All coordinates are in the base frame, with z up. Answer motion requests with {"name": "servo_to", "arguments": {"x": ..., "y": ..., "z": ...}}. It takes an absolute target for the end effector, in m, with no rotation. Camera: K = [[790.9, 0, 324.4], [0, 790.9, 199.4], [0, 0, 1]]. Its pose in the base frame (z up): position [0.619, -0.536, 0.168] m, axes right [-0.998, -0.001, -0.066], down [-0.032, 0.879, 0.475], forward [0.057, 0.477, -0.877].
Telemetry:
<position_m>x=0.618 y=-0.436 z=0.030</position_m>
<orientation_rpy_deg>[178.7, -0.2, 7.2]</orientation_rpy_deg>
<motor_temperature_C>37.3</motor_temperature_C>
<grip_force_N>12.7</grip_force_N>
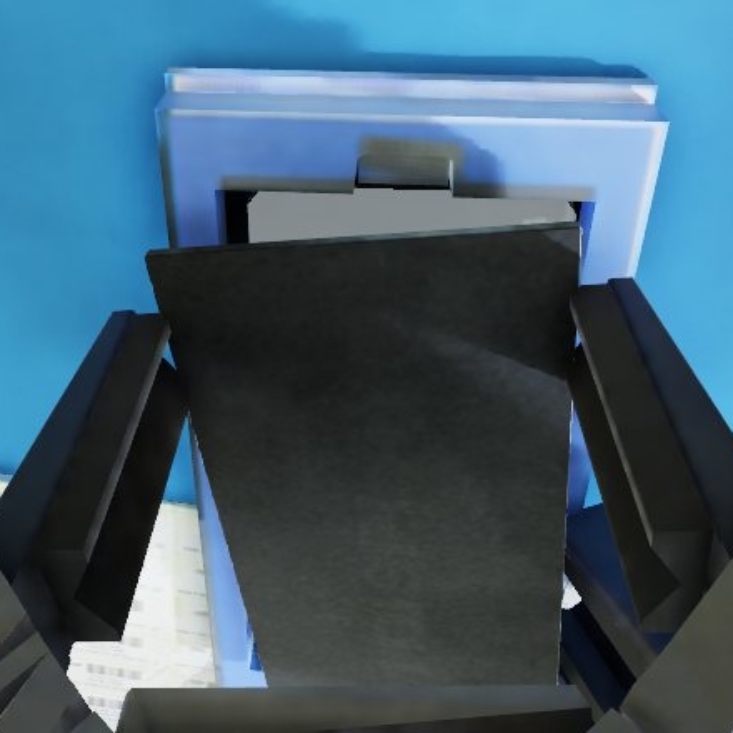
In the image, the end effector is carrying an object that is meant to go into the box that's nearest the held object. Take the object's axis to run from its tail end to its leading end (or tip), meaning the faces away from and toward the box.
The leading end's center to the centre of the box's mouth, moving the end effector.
{"name": "servo_to", "arguments": {"x": 0.619, "y": -0.432, "z": 0.008}}
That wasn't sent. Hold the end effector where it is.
{"name": "servo_to", "arguments": {"x": 0.618, "y": -0.436, "z": 0.030}}
